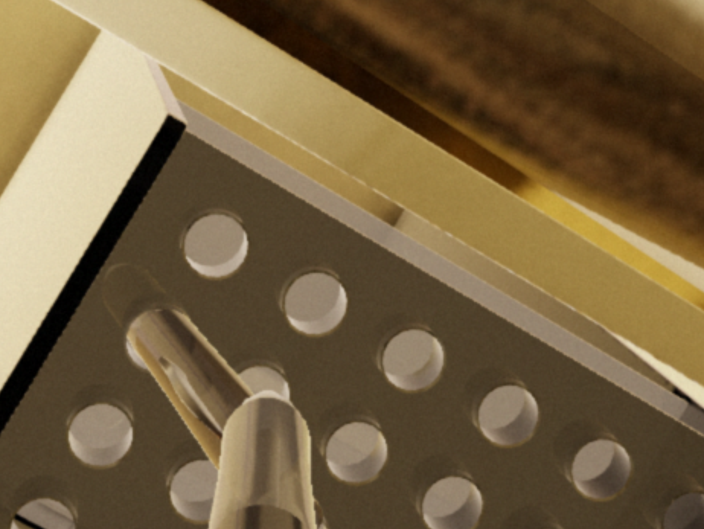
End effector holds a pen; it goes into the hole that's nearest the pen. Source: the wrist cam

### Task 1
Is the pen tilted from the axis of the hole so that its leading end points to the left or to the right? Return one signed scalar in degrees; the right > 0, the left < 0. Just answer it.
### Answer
7.8
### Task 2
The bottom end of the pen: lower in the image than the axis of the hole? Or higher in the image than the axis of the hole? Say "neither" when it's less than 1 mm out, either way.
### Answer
Lower
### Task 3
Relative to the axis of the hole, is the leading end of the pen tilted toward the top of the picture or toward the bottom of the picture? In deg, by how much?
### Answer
Down, 0.9°
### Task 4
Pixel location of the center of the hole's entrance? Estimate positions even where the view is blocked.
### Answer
[216, 245]
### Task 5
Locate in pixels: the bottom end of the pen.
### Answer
[267, 402]
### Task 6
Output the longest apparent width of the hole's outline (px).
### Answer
64 px
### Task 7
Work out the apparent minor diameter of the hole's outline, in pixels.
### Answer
62 px
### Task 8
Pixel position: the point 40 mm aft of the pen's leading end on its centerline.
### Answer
[263, 505]
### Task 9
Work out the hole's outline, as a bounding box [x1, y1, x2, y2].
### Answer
[184, 214, 247, 276]
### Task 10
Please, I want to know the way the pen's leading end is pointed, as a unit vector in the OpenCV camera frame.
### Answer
[-0.01, -0.07, 1.00]
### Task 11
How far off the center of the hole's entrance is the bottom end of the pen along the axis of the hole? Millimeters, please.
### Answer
Unclear when looking along the axis: roughly 49 to 78 mm. A look from the side would settle it.
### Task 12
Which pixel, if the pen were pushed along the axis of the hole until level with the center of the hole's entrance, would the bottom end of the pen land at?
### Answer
[216, 284]
